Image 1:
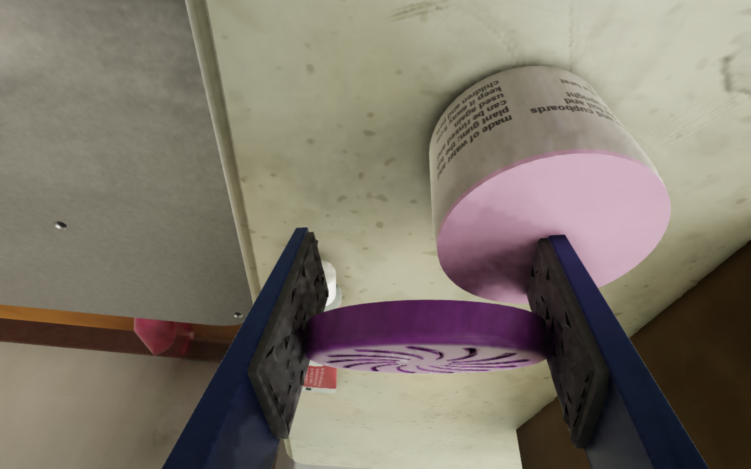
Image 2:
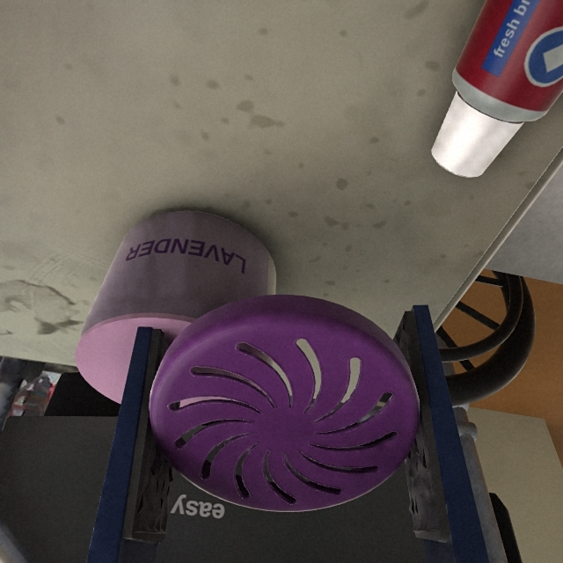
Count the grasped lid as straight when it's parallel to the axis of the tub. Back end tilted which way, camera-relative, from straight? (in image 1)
Away from the camera.

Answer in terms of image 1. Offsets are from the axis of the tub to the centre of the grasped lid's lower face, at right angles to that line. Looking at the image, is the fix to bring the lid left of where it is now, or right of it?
The fix is to bring it right.

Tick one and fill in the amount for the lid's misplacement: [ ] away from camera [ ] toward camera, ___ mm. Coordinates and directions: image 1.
Away from camera, 9 mm

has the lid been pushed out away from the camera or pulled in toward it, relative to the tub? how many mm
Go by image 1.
pushed out away from the camera, 9 mm

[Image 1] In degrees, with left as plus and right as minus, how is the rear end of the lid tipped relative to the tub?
+4°

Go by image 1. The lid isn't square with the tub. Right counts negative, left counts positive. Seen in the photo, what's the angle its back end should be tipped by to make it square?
-4°
